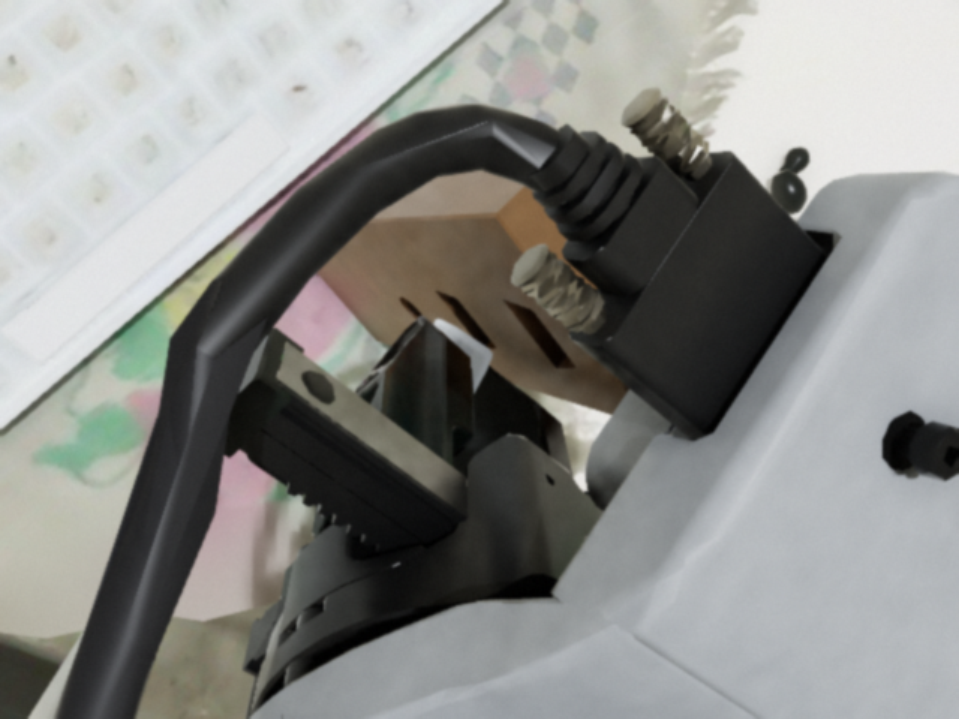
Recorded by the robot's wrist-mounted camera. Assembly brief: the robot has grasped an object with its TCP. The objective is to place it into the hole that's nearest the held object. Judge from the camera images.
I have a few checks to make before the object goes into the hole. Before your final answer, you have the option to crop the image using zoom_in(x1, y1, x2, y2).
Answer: zoom_in(380, 190, 580, 390)
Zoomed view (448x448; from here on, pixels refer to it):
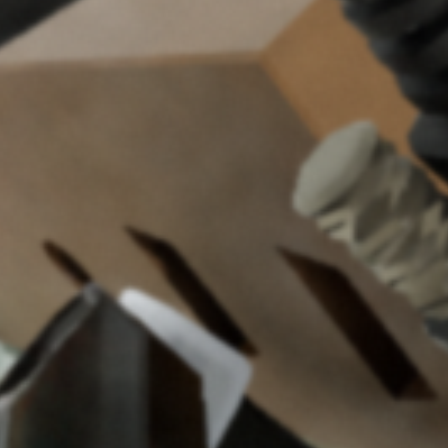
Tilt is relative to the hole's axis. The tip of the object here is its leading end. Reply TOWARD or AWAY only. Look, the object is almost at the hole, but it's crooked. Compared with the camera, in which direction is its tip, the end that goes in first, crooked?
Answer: AWAY
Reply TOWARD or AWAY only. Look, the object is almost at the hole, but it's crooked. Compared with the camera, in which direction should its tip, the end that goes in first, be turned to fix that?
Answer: TOWARD
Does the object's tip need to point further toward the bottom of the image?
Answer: Yes
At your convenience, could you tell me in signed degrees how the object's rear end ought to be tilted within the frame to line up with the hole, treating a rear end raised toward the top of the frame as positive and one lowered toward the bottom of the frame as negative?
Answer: +19°
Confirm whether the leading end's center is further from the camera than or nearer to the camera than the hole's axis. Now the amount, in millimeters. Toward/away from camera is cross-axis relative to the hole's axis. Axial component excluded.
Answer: 9.5 mm nearer
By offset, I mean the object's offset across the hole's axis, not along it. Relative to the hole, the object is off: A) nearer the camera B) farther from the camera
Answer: A
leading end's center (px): (200, 323)
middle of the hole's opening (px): (196, 296)
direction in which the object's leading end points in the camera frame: [0.41, -0.87, 0.26]
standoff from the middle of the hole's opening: 4.3 mm
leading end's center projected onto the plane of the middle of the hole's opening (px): (228, 294)
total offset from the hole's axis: 9.8 mm
